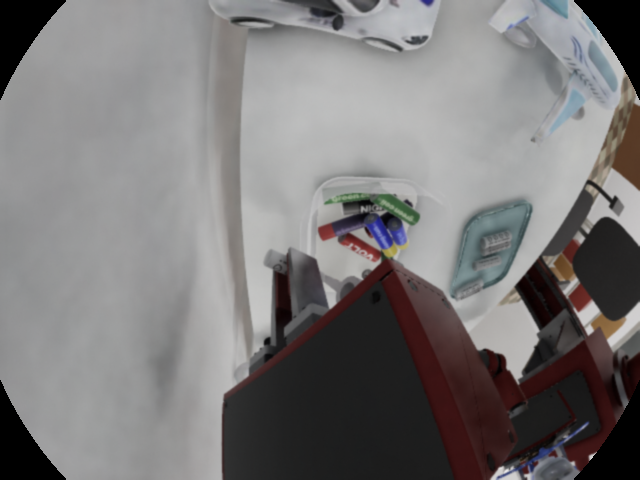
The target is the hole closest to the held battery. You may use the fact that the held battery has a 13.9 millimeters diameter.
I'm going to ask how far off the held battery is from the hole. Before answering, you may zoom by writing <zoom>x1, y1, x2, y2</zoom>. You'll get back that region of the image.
<zoom>250, 190, 390, 330</zoom>
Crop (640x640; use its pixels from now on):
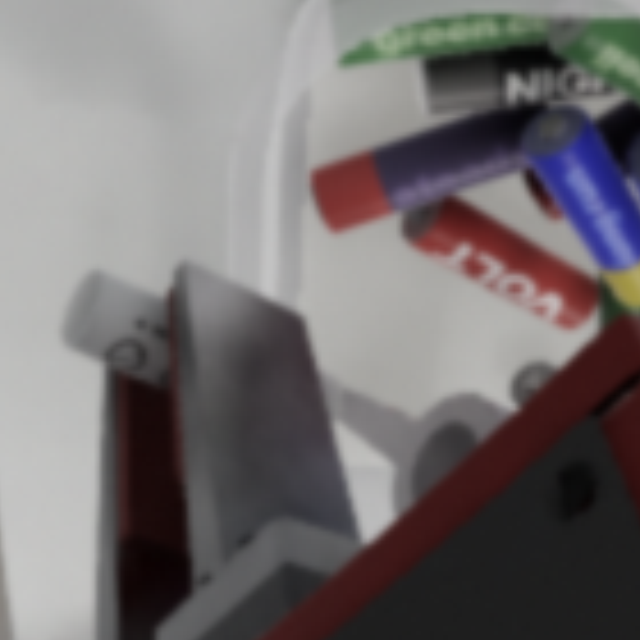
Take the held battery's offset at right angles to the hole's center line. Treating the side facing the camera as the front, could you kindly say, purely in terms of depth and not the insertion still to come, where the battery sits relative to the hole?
In front of it
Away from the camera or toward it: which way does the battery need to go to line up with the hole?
away
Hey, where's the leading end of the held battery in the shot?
[326, 413]
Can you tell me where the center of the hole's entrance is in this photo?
[443, 468]
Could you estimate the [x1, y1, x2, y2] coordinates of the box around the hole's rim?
[411, 421, 478, 516]
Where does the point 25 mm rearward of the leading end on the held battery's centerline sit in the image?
[209, 363]
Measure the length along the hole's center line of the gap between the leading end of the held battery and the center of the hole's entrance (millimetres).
34
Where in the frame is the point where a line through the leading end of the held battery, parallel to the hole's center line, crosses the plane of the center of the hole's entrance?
[463, 467]
